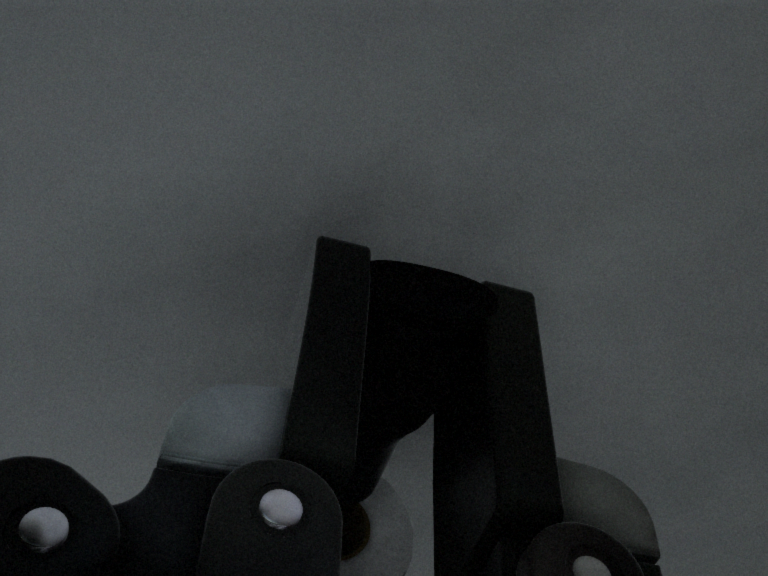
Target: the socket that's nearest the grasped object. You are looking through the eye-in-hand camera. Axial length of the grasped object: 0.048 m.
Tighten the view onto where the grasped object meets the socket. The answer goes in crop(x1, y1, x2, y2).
crop(110, 166, 520, 576)
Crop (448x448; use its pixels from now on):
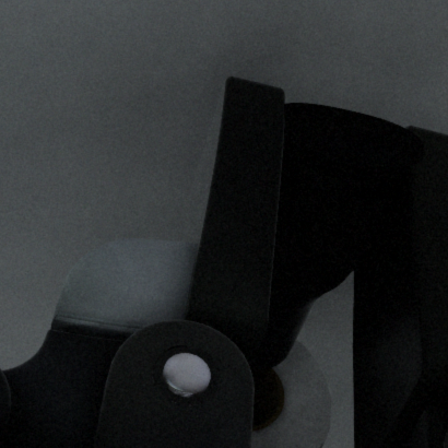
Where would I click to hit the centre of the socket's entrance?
(239, 390)
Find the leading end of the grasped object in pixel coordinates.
(256, 338)
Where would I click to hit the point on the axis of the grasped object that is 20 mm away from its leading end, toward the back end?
(289, 264)
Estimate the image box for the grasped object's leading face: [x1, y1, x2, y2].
[220, 307, 291, 370]
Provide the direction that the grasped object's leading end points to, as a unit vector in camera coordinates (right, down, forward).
[-0.26, 0.65, 0.72]
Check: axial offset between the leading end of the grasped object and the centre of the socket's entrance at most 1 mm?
no
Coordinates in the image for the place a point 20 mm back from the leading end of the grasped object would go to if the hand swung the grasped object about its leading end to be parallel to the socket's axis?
(295, 252)
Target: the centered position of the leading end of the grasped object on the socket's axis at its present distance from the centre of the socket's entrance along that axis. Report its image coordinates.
(257, 352)
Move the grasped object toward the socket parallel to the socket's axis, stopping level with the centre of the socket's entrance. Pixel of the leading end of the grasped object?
(238, 376)
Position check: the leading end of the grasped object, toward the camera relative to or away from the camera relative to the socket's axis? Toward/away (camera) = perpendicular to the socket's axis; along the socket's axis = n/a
away
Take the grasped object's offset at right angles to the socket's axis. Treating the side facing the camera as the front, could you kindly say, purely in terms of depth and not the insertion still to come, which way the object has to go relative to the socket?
Toward the front
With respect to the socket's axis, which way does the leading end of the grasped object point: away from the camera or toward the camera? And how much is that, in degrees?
away, 7°
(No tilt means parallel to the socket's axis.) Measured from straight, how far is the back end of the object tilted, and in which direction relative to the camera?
7°, toward the camera
